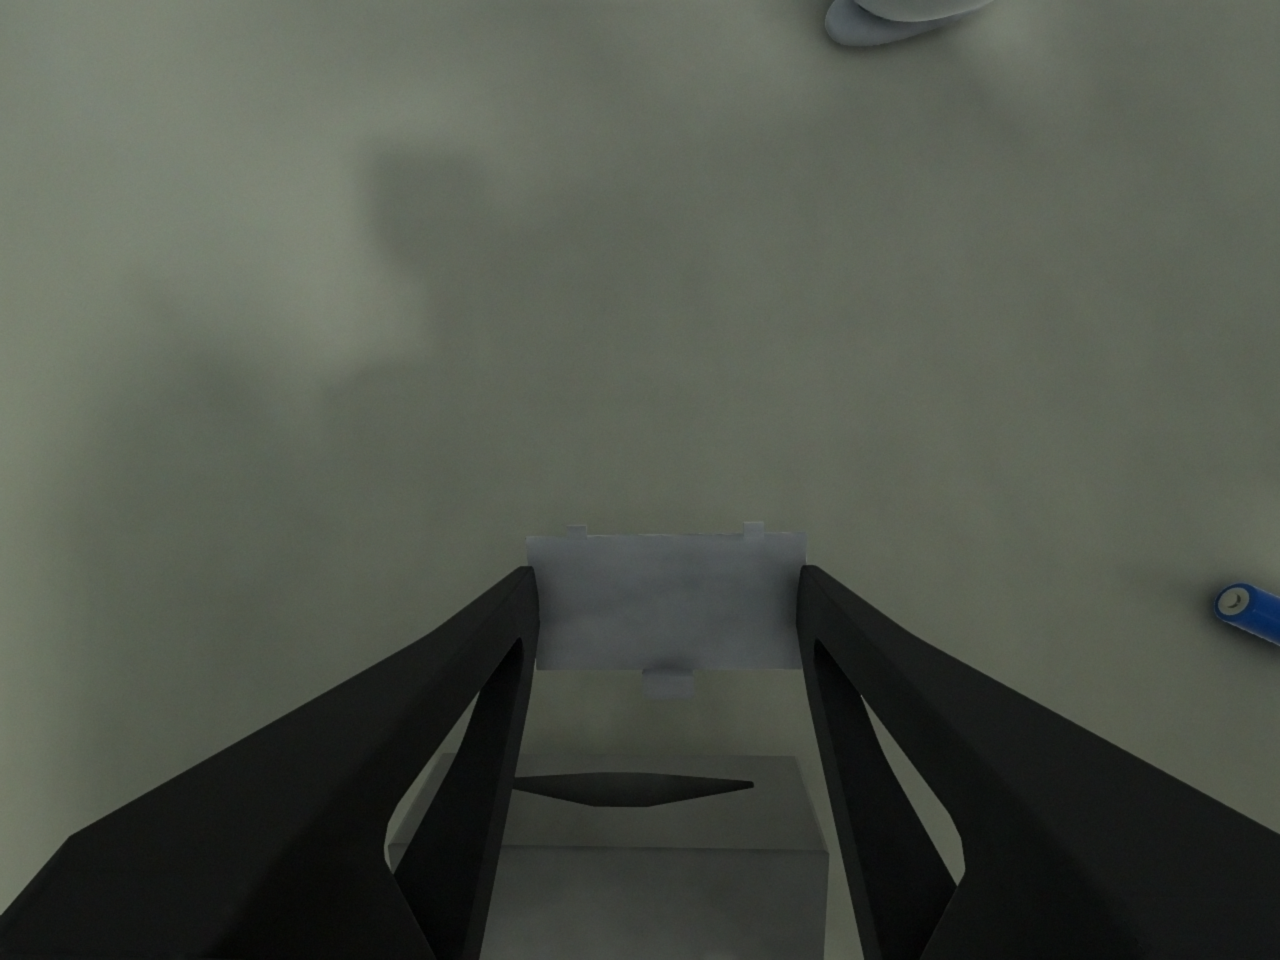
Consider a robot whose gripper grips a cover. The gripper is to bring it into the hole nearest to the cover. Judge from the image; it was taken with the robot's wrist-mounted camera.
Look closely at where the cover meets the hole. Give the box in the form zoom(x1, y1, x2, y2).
zoom(420, 320, 1060, 960)
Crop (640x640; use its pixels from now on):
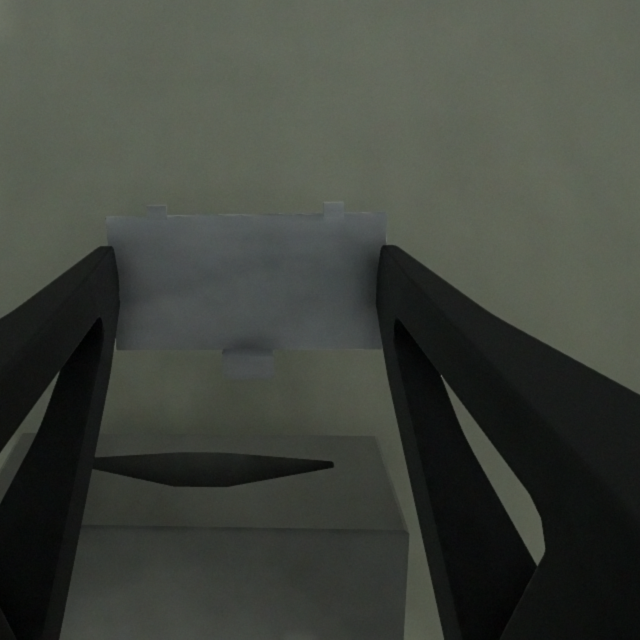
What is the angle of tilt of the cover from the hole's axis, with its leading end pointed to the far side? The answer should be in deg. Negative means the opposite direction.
1
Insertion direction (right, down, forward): [0.03, 0.98, 0.22]
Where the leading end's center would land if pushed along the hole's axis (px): (250, 486)
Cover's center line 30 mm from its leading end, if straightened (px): (246, 244)
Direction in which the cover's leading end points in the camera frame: [0.03, 0.97, 0.22]
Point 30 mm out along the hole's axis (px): (197, 356)
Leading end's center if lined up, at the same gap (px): (197, 359)
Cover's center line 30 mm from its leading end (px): (245, 244)
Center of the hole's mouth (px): (201, 468)
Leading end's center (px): (248, 373)
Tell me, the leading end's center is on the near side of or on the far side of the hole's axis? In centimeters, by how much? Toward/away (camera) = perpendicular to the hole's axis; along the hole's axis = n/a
Near side, 0.59 cm
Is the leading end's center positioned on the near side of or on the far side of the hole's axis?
Near side
